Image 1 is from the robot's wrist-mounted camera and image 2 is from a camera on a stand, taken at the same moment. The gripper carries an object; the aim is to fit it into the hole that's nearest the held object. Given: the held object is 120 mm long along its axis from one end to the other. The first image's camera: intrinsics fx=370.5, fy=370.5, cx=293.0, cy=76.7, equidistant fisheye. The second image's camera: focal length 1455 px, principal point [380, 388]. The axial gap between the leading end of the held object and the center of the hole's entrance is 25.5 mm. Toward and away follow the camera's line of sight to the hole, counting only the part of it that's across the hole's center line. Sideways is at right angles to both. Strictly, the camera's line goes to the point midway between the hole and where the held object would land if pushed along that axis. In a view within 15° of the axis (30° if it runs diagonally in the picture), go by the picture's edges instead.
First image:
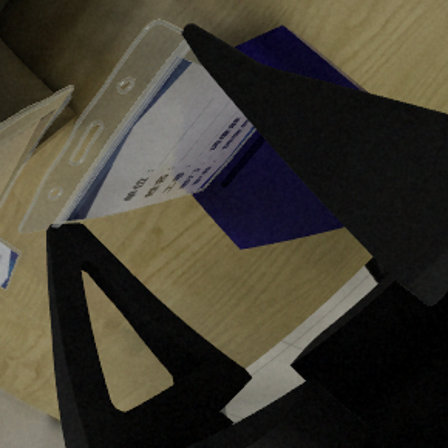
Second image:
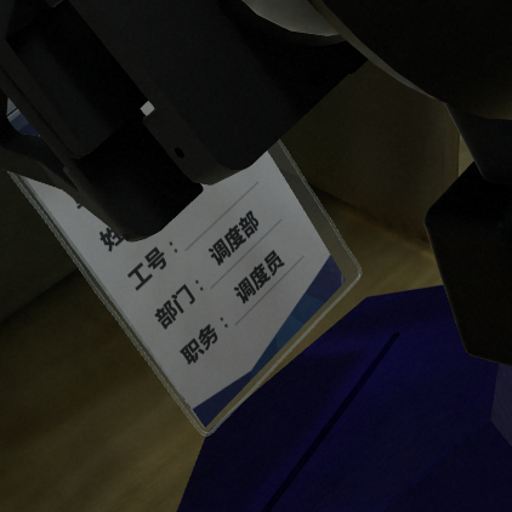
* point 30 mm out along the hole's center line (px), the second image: [266, 354]
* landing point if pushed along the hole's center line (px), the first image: [266, 139]
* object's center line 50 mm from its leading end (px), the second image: [195, 215]
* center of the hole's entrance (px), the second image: [329, 425]
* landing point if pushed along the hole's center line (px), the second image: [341, 415]
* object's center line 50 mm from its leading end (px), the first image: [201, 142]
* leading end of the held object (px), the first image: [246, 141]
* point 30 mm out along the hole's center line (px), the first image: [234, 144]
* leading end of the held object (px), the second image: [288, 355]

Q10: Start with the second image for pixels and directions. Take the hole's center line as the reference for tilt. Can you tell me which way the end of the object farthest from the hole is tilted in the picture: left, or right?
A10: Right

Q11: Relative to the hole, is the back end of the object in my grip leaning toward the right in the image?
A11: Yes
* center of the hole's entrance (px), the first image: [259, 141]
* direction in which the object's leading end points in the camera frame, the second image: [0.49, 0.76, 0.43]
